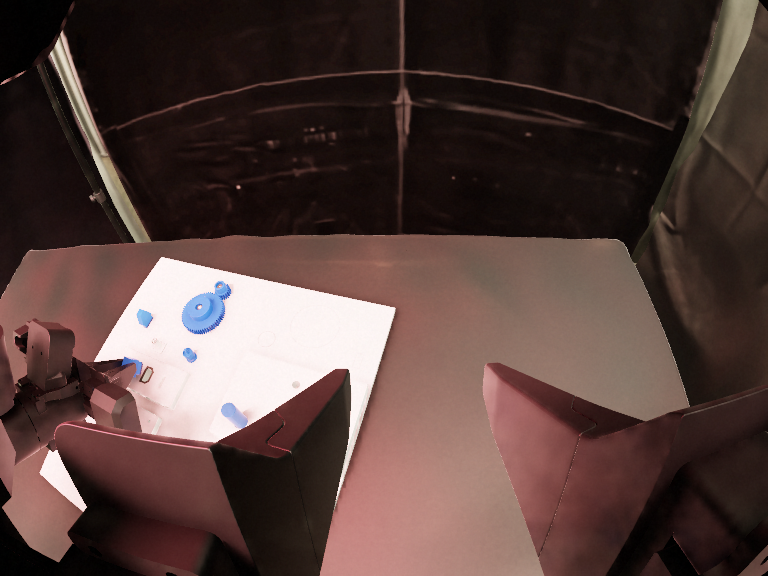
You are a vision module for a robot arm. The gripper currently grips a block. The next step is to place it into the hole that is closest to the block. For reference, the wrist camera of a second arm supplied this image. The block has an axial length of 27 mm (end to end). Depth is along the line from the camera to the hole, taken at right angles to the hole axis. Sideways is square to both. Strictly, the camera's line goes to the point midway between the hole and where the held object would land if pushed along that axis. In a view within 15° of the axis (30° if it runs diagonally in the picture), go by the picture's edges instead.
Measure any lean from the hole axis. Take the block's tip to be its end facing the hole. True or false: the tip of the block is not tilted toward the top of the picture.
False
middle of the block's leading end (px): [139, 368]
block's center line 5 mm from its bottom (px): [137, 368]
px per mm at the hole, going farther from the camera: 0.6
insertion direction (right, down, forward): [0.01, 0.61, 0.79]
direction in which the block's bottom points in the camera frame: [0.12, 0.27, 0.95]
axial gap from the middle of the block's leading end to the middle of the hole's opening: 18.8 mm
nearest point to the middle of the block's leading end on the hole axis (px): [139, 368]
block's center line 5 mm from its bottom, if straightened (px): [137, 366]
